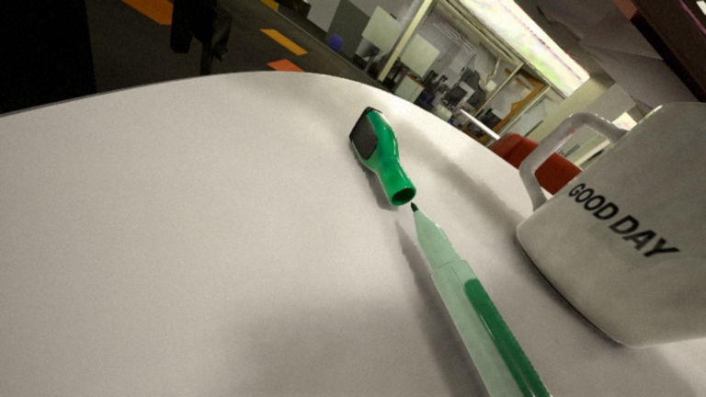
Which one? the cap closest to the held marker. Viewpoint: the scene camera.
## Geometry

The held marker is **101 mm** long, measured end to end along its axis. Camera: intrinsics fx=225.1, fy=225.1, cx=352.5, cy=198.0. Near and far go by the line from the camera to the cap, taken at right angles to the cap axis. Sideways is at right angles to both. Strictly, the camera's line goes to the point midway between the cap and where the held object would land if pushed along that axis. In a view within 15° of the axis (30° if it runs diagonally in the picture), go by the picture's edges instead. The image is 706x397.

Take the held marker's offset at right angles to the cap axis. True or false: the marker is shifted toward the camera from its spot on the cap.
True

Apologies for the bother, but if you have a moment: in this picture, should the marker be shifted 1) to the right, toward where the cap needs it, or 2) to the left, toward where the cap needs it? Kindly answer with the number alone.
2
